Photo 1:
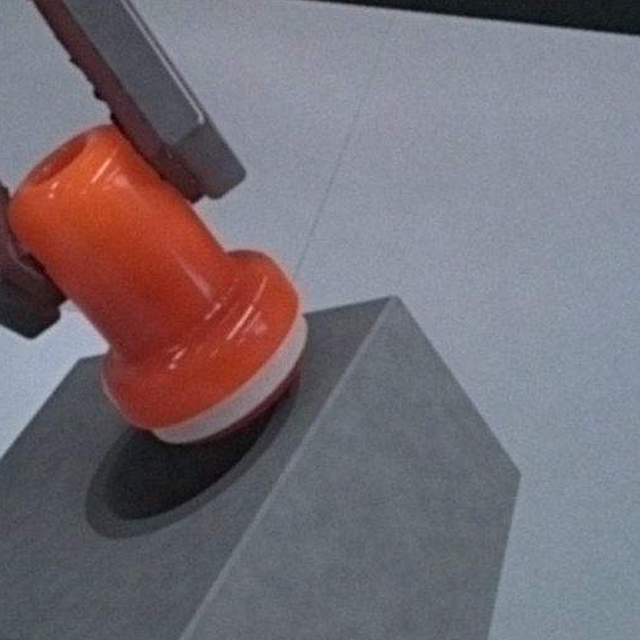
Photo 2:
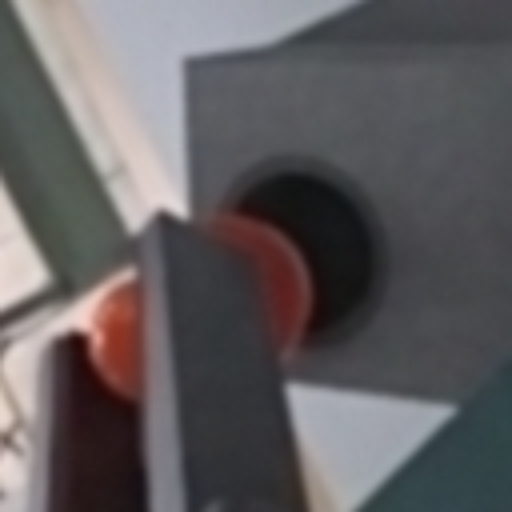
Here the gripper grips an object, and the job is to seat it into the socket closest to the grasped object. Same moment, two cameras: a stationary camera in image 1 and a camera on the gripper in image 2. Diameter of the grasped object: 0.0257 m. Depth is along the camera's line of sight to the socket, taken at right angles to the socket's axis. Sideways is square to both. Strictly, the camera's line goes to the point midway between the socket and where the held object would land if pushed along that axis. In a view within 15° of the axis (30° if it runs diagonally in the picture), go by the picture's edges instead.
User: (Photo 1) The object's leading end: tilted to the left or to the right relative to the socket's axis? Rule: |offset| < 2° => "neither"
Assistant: neither

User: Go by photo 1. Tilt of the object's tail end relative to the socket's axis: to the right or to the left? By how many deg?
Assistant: left, 0.6°
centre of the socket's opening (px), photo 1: (189, 439)
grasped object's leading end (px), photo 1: (236, 384)
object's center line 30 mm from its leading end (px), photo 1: (86, 198)
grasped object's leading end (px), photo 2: (252, 286)
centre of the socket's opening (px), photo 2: (298, 252)
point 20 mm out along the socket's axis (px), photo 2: (239, 281)
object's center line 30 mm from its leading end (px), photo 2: (153, 336)
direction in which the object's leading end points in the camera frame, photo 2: [0.44, -0.06, 0.90]
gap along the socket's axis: 3.0 mm
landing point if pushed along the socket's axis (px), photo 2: (260, 282)
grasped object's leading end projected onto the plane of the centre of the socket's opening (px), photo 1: (250, 402)

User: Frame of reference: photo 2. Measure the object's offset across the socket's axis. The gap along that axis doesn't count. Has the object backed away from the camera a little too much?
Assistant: Yes

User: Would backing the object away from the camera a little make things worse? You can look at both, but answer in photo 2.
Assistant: Yes
